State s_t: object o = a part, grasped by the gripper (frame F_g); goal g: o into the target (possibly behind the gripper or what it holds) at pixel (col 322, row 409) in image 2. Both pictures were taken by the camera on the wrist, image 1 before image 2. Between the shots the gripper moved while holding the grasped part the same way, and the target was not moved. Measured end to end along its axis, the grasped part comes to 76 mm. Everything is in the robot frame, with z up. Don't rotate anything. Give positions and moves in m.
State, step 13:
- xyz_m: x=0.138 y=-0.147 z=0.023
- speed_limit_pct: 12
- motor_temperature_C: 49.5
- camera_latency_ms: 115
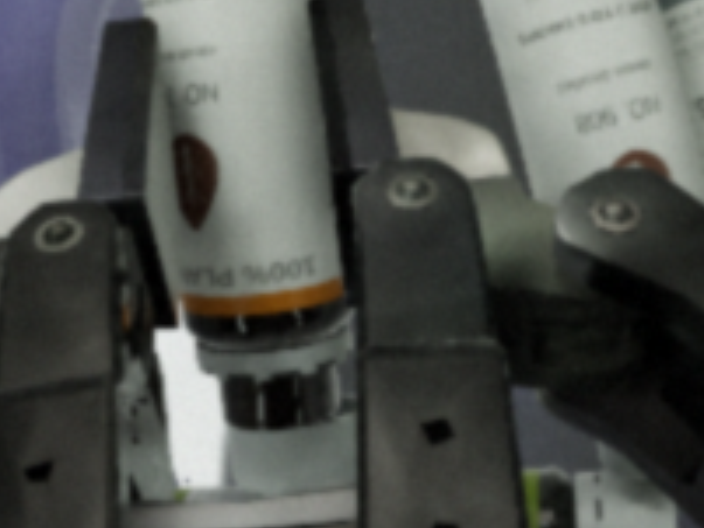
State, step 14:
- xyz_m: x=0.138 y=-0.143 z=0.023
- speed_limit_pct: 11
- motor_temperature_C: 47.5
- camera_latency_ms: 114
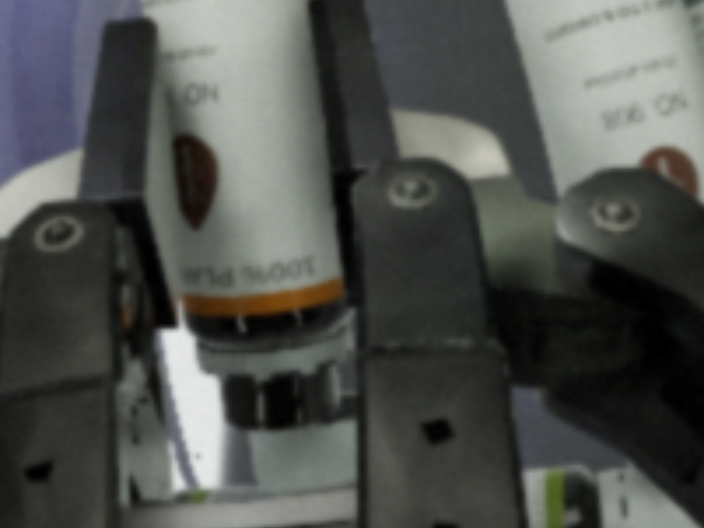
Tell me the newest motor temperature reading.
47.5 C
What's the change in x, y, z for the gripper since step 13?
x=0.000 y=0.004 z=0.000
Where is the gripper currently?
x=0.138 y=-0.143 z=0.023
